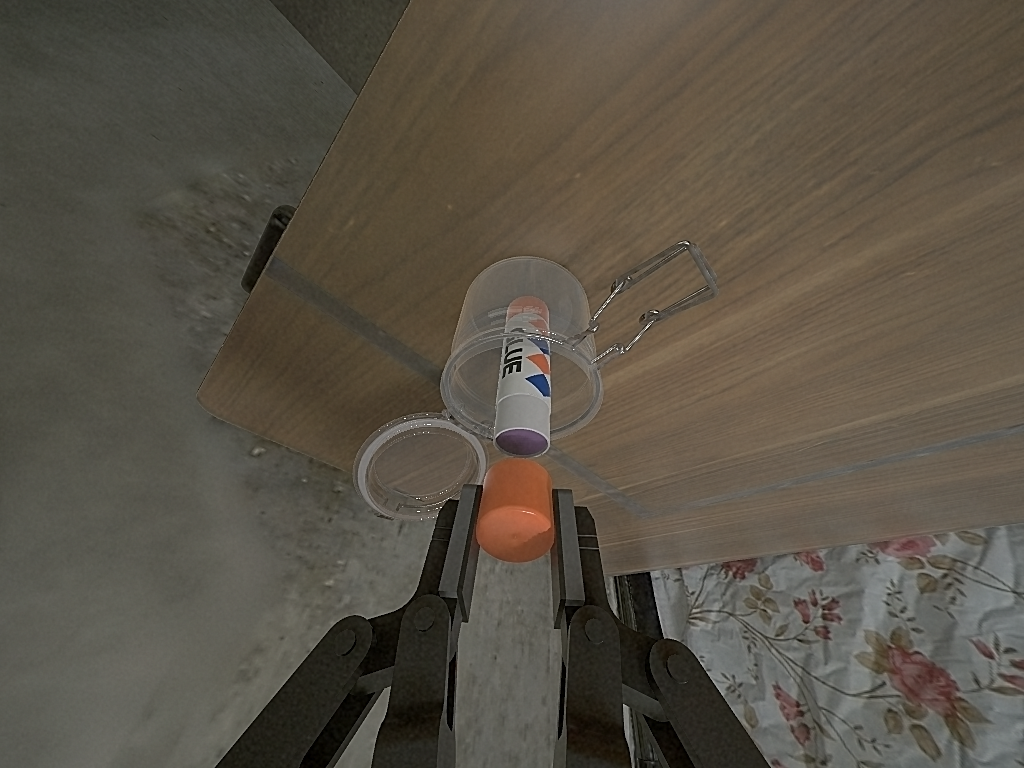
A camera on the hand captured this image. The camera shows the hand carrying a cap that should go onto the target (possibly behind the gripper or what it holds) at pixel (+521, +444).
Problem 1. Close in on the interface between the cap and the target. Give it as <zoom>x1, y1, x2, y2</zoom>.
<zoom>420, 400, 640, 620</zoom>
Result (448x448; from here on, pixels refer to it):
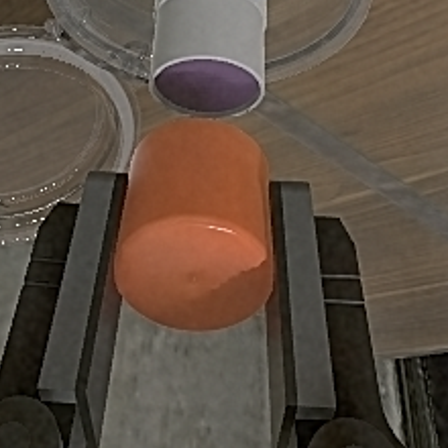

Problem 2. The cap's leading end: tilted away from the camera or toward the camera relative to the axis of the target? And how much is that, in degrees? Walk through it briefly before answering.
If it were straight, the cap would be seen about 65° from end-on
It's seen about 43° from end-on
Its tail end leans 65 - 43 = 22° toward the camera, so its leading end points away from the camera
Answer: 22 degrees away

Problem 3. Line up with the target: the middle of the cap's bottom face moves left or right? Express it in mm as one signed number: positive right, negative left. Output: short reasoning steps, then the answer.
Leading end at (199, 173), target at (206, 90)
Gap along the axis ≈ 18.9 mm
Pushed straight on, it lands at (203, 90)
Its miss has a component of 2.8 px left
Scale that way ≈ 4.65 px/mm
Offset = 2.8 / 4.65 = 0.6 mm
Answer: 0.6
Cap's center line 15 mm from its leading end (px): (195, 233)
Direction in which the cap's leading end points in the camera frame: [0.06, -0.43, 0.90]
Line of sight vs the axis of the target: 58 degrees
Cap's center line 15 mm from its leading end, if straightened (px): (195, 251)
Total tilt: 22 degrees
